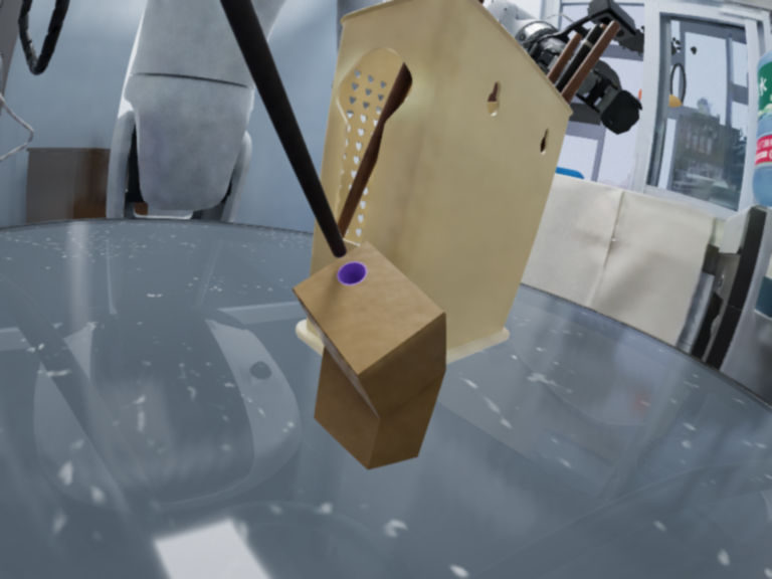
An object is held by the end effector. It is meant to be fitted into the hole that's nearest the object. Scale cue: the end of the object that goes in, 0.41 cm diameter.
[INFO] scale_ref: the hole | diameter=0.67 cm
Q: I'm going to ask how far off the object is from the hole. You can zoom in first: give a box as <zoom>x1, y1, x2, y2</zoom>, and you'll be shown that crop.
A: <zoom>270, 160, 420, 310</zoom>
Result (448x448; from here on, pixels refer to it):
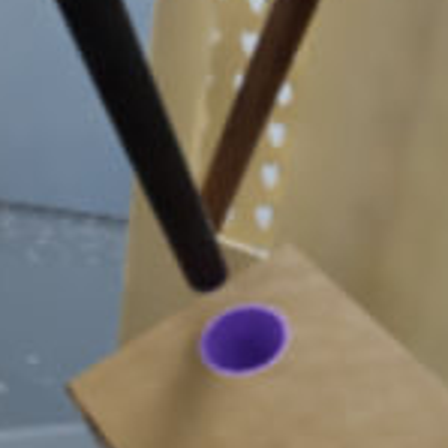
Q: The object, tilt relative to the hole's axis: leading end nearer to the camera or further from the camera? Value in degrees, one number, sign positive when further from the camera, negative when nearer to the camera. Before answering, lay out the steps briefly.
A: If it were straight, the object would be seen about 46° from end-on
It's seen about 53° from end-on
Its tail end leans 53 - 46 = 7° further from the camera, so its leading end points nearer to the camera
Final answer: -7
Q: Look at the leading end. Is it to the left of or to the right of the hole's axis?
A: Left
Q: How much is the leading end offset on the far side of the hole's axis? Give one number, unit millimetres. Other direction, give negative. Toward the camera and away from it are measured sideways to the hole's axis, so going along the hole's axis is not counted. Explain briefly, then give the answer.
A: Leading end at [211, 282], hole at [244, 339]
Gap along the axis ≈ 2.7 mm
Pushed straight in, it lands at [218, 304]
Its miss has a component of 41.1 px further from the camera
Scale that way ≈ 8.8 px/mm
Offset = 41.1 / 8.8 = 4.7 mm
Final answer: 4.7
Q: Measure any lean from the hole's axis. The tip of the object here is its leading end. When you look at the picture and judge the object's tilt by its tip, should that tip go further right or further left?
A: The tip should go further left.
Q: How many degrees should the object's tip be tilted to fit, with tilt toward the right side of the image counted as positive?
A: -4°
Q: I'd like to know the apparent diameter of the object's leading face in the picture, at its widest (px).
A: 44 px
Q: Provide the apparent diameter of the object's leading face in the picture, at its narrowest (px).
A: 26 px
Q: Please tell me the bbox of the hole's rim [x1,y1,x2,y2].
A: [204, 308, 285, 371]
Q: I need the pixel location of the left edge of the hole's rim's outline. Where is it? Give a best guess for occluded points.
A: [205, 352]
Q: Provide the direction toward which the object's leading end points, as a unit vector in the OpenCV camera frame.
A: [0.24, 0.67, 0.70]
